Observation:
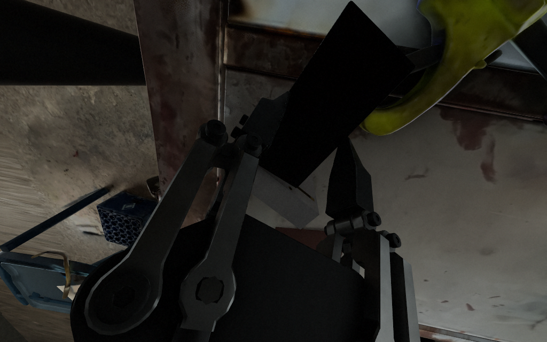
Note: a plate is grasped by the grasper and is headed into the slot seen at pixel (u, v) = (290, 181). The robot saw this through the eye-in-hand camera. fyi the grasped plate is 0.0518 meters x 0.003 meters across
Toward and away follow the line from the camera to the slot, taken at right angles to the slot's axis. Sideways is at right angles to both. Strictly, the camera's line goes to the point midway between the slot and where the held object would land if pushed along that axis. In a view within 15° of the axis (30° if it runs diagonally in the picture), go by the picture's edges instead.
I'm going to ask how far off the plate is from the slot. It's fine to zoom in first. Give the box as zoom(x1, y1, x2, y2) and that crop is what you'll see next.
zoom(80, 0, 400, 320)
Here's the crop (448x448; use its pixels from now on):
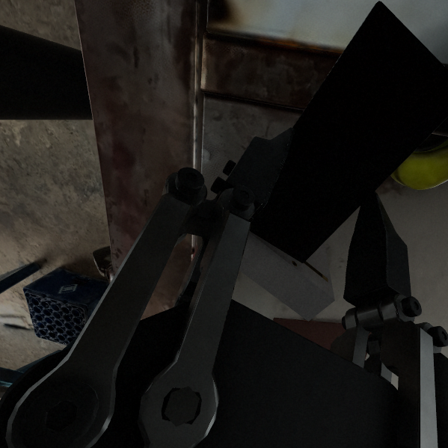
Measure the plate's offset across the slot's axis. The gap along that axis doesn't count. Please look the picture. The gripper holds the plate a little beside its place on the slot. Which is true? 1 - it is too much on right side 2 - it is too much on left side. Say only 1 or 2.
2
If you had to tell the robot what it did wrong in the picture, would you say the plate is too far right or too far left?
I'd say it's too far left.
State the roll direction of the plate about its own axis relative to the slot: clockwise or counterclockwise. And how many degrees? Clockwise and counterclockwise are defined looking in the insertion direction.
counterclockwise, 6 deg
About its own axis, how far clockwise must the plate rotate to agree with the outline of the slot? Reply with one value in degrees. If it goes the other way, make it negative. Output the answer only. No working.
6
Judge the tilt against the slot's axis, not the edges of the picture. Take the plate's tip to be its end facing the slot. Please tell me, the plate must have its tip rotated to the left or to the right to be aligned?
To the left.
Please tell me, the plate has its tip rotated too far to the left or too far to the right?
Too far to the right.
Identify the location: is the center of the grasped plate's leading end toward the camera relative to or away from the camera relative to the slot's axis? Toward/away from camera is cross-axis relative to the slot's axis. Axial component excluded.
toward
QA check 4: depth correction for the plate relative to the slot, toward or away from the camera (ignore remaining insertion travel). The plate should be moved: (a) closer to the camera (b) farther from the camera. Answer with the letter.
b
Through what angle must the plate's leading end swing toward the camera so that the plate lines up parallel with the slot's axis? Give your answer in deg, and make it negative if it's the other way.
6
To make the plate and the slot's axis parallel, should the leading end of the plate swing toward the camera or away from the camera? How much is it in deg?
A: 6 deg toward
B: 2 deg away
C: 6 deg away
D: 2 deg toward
A
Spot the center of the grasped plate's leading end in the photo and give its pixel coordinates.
(268, 241)
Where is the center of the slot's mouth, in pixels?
(294, 254)
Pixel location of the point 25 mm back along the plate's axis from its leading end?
(293, 211)
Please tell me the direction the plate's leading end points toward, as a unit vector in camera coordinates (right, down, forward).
[-0.55, 0.67, 0.49]
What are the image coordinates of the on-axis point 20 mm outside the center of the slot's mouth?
(314, 235)
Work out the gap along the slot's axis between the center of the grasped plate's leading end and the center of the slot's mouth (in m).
0.0053 m
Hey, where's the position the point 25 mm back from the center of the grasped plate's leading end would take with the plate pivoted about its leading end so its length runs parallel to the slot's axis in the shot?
(296, 211)
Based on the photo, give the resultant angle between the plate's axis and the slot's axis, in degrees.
7 deg
